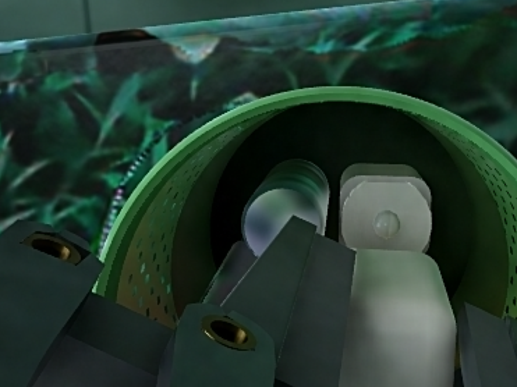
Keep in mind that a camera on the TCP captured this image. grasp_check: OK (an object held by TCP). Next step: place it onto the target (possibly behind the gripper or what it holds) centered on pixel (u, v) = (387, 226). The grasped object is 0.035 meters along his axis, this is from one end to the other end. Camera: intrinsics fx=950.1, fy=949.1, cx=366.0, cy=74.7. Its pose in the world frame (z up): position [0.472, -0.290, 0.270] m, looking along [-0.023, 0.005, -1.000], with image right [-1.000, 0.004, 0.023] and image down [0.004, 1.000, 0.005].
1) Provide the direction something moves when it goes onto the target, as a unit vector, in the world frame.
[0.00, 0.00, -1.00]

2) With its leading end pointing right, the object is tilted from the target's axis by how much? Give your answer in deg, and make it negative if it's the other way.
1

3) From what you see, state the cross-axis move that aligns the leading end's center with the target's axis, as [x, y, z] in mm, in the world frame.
[-2.5, -9.1, 0.0]

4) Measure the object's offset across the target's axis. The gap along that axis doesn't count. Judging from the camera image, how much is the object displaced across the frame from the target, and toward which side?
2 mm toward the left

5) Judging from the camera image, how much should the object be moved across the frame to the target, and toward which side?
2 mm toward the right

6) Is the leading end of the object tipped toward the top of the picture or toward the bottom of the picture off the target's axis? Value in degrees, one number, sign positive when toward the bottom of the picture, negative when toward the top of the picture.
-2

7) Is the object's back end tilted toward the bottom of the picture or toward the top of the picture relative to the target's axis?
Down

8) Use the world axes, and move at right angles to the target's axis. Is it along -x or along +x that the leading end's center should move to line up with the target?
-x

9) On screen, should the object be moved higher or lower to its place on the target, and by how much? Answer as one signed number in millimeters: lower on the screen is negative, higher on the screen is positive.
+9 mm

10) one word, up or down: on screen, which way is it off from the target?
down

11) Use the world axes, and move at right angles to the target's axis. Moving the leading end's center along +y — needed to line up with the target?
No

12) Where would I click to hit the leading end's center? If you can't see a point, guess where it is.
[382, 301]

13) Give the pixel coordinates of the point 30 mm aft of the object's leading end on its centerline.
[385, 354]

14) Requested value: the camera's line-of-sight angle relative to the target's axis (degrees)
10°

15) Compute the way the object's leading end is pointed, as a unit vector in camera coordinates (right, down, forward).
[0.00, -0.04, 1.00]

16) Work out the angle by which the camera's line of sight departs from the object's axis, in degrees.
16°

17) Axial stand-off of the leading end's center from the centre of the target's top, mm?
Hard to tell from nearly end-on: probably 18 to 40 mm. A look from the side would help.

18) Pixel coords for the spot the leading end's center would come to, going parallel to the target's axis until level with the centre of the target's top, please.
[376, 267]

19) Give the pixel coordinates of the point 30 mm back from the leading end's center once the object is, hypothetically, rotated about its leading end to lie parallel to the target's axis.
[389, 348]
